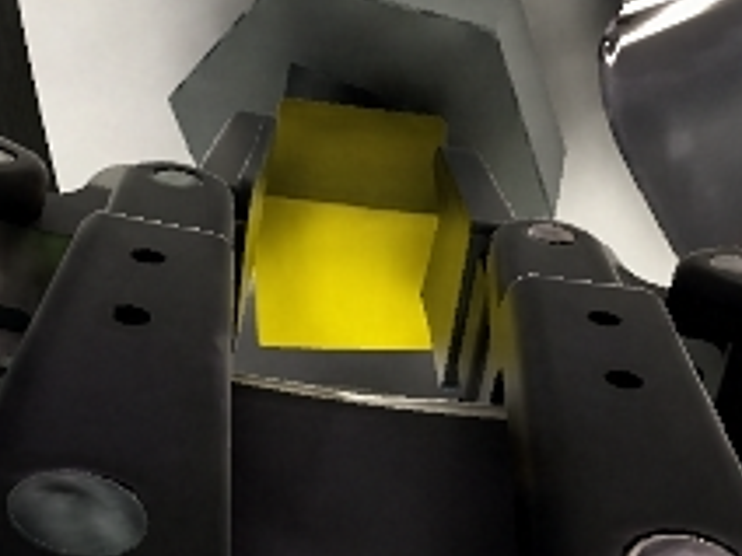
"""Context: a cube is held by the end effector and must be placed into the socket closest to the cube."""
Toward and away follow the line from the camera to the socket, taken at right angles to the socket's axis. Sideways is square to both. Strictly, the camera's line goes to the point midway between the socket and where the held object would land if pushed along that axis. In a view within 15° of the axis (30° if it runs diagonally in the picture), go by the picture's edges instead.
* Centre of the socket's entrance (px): (351, 163)
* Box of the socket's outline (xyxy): [267, 65, 441, 242]
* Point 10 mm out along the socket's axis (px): (333, 190)
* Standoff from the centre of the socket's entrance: 3.7 mm
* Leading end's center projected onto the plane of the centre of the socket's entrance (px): (367, 167)
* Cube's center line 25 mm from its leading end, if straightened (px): (314, 256)
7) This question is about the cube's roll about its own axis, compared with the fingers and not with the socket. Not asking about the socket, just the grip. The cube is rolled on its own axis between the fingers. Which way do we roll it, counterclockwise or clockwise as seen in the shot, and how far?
Clockwise, 8°
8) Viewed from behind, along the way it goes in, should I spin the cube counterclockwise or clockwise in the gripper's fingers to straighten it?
clockwise
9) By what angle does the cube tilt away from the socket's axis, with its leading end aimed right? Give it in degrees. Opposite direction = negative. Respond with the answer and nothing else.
-12
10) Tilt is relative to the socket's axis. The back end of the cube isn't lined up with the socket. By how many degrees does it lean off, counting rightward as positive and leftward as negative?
+12°
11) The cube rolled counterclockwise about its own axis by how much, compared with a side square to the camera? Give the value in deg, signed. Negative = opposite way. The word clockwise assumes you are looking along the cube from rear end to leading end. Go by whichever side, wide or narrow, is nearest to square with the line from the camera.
6
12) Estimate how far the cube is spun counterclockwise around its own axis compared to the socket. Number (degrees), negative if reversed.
9
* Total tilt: 12°
